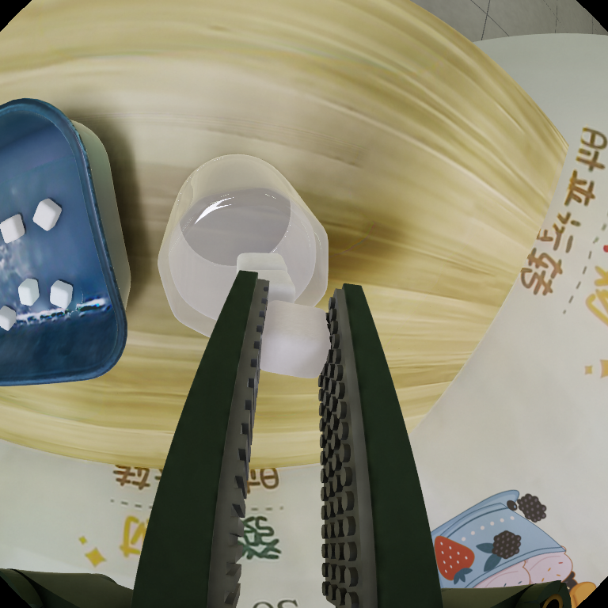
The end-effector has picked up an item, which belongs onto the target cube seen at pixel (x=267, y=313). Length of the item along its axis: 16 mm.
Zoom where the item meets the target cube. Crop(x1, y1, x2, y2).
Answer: crop(210, 250, 380, 420)
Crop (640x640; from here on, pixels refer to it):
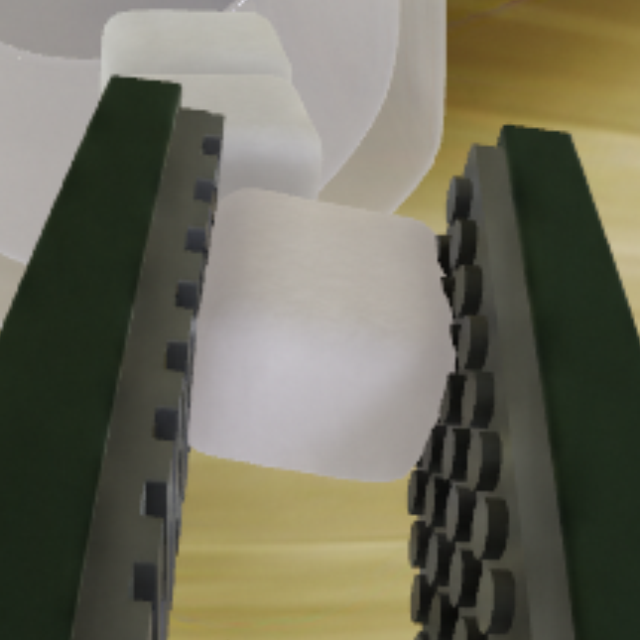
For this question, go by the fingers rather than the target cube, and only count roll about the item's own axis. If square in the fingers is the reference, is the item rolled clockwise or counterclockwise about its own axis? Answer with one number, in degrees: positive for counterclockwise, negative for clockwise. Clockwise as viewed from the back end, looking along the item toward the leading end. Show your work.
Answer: Across its leading end, its midline runs from (210, 240) to (419, 279)
Square in the fingers, that would run from (209, 248) to (421, 272)
So it's rolled about 5° clockwise
Final answer: -5
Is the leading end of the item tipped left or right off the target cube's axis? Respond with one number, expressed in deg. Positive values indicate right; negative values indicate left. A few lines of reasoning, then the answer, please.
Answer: Leading end at (316, 260)
10 mm back along its center line: (314, 351)
If it were straight, that would be at (353, 349)
The difference has a component of 37.4 px left
At about 15.33 px/mm, that's 37.4 / 15.33 = 2.4 mm
Its back end leans asin(2.4 / 10) = 14° that way, so its leading end points right
Final answer: 14
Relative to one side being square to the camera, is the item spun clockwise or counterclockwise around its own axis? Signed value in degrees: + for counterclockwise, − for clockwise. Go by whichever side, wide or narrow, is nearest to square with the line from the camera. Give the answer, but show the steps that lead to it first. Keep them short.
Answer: Across its leading end, its midline runs from (210, 240) to (419, 279)
Square to the camera, that would run from (209, 257) to (423, 263)
So it's rolled about 11° clockwise
Final answer: -11
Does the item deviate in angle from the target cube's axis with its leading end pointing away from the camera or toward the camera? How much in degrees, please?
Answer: away, 4°
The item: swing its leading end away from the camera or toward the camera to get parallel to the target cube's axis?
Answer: toward
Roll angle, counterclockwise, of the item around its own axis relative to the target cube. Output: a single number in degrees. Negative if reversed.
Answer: -5
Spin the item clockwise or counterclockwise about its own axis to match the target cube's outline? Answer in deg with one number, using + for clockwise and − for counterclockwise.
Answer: -5
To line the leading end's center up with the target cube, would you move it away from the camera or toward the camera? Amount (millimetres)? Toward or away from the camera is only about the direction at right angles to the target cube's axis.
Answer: toward, 1.6 mm
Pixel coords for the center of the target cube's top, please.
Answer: (218, 236)
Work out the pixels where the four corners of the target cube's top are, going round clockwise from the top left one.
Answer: (122, 149), (327, 148), (301, 311), (116, 318)
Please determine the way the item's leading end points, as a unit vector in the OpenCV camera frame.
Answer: [-0.02, -0.55, 0.84]
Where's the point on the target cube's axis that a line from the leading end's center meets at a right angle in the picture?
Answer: (228, 273)
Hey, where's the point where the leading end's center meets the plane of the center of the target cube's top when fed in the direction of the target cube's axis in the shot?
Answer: (301, 225)
